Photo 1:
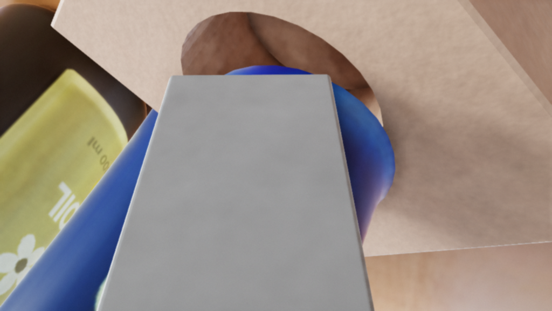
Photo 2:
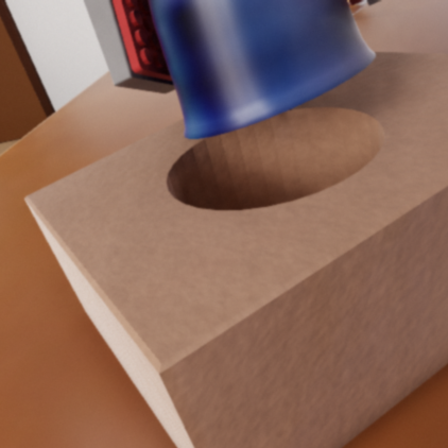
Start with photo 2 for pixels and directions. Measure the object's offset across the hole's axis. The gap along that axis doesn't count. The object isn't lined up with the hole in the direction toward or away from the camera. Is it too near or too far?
Too far

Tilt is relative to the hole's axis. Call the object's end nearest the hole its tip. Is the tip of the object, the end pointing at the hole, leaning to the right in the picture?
Yes

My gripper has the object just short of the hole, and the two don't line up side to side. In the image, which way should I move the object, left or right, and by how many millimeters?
Left, 3.4 mm

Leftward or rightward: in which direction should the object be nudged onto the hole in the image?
Leftward

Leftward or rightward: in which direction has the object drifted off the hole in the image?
Rightward

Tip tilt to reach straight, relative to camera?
8° away from the camera.

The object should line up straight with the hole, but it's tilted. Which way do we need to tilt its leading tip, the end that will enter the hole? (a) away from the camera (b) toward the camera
a
